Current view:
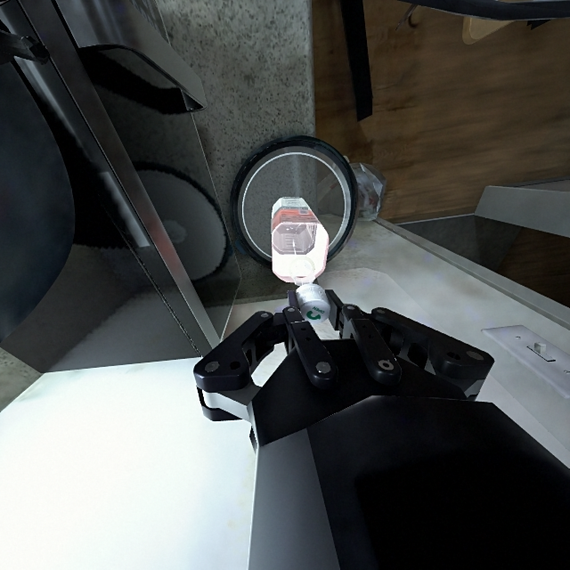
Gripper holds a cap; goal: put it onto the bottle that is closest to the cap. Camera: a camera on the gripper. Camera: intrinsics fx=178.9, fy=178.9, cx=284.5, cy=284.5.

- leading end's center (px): [308, 296]
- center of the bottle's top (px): [304, 278]
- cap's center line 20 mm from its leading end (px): [312, 310]
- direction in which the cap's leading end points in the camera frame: [-0.05, -0.56, 0.83]
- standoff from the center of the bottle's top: 32 mm
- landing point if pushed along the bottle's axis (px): [304, 279]
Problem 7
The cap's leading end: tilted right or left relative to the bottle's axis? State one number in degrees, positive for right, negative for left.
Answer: -1
